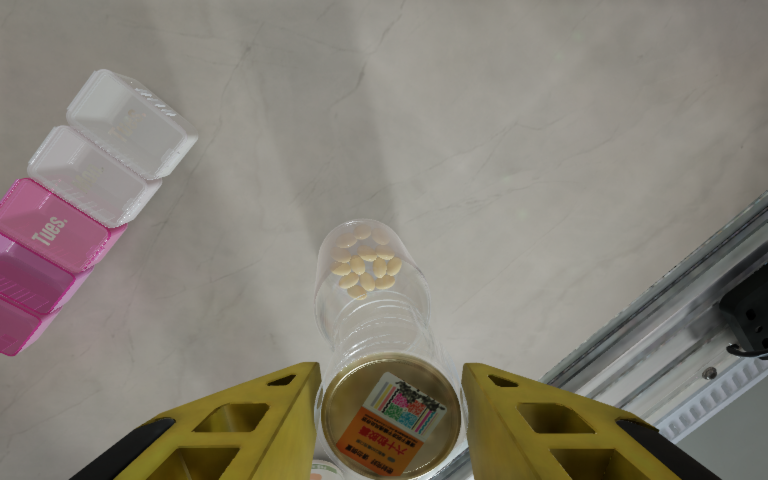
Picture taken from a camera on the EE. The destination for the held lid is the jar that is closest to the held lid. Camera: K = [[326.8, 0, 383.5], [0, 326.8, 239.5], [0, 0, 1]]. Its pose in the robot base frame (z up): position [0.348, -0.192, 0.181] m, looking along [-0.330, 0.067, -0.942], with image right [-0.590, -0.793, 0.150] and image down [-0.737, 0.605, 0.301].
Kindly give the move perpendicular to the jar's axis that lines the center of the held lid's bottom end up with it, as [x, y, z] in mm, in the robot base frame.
[-0.1, -0.3, 0.0]
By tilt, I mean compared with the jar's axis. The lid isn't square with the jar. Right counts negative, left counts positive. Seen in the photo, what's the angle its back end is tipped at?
8.5°
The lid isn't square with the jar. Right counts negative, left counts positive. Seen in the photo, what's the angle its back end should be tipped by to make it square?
-8.5°
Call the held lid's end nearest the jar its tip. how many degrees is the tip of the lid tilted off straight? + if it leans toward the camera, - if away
-12.1°
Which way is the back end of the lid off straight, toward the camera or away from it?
Toward the camera, by 12.1°.
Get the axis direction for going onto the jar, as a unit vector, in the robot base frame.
[0.00, 0.00, -1.00]
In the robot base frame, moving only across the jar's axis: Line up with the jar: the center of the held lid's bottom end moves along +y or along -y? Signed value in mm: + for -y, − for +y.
0.3
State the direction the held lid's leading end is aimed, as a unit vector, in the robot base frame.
[-0.25, -0.05, -0.97]
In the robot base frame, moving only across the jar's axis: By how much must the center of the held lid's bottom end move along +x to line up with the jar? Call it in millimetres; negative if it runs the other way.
-0.1
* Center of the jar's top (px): [385, 357]
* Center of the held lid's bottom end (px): [391, 385]
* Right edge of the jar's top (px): [434, 344]
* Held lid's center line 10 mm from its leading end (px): [390, 407]
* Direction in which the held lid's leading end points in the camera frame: [0.04, -0.13, 0.99]
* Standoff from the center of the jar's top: 12.3 mm
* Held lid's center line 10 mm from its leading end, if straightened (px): [397, 412]
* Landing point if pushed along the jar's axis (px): [384, 358]
